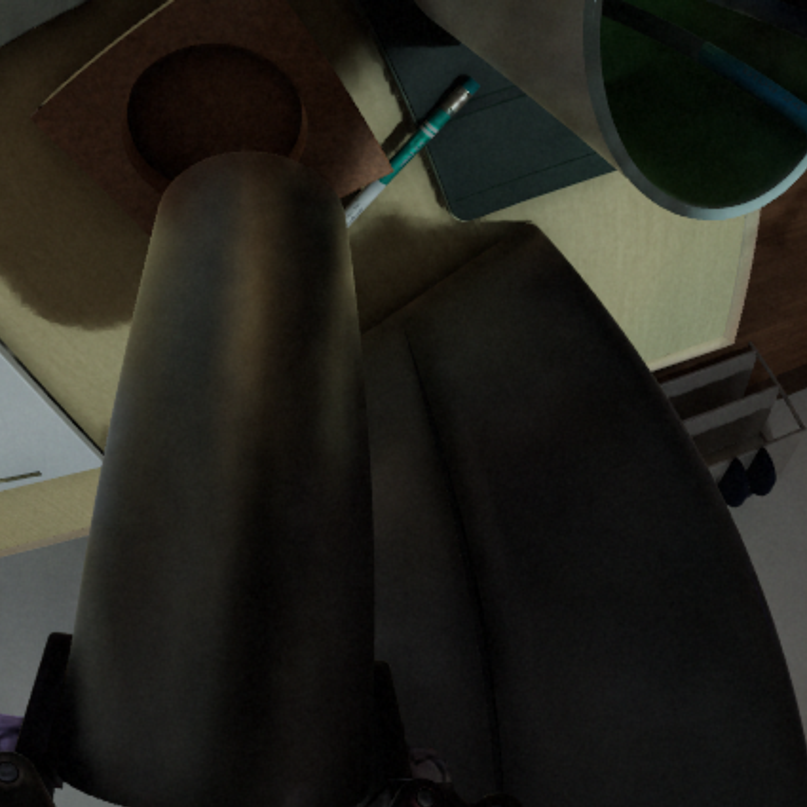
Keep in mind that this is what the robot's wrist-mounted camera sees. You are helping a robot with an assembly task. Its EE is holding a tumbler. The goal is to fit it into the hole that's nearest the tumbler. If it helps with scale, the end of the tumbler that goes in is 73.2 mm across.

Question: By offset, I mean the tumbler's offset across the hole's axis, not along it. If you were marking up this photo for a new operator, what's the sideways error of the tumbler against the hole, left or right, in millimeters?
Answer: Right, 14.1 mm
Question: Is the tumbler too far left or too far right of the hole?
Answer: right
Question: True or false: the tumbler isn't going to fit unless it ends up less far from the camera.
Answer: True
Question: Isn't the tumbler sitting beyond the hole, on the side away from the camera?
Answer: Yes
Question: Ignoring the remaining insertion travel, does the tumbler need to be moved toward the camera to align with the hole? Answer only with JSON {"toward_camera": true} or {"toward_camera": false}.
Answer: {"toward_camera": true}
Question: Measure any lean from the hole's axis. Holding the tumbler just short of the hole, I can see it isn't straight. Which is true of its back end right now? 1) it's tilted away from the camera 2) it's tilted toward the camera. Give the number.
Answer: 1
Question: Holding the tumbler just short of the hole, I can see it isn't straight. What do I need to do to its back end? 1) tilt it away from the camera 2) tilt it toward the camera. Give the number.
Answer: 2
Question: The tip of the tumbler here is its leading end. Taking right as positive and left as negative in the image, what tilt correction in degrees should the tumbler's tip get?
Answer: -3.8°
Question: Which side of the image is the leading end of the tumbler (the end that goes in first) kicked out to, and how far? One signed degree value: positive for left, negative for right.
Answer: -3.8°
